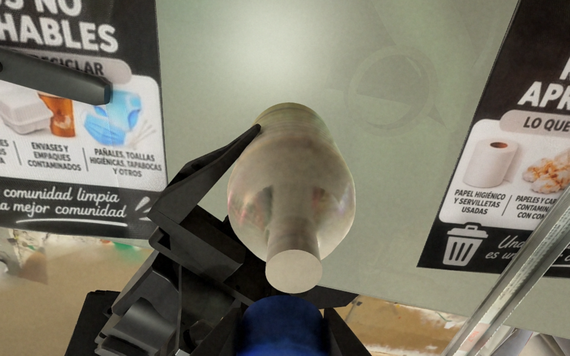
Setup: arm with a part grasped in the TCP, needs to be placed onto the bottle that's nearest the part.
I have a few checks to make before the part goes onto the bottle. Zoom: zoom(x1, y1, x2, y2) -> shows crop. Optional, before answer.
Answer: zoom(210, 176, 390, 356)
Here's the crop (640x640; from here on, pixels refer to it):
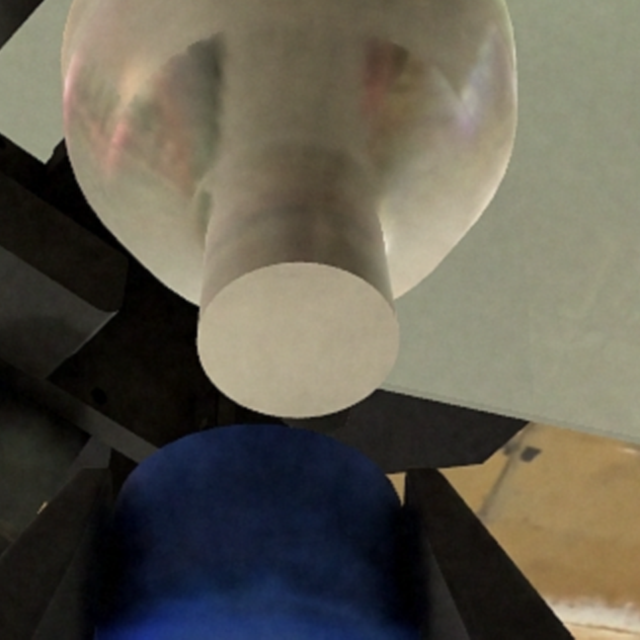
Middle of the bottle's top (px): [298, 343]
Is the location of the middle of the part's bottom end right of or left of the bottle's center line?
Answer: Left
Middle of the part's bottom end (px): [258, 525]
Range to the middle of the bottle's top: 12.8 cm
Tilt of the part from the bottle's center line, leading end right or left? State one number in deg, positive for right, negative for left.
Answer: 0
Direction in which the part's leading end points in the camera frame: [0.00, -0.45, 0.89]
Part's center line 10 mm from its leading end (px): [257, 628]
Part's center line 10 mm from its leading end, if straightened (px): [257, 625]
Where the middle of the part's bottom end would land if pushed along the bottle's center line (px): [260, 343]
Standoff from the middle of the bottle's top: 24.6 mm
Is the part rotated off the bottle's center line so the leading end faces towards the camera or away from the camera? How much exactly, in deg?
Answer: 2 deg towards
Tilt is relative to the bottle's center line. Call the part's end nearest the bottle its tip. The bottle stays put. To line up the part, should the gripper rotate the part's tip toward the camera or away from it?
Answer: Rotate the tip 2° away from the camera.
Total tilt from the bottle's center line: 2 deg
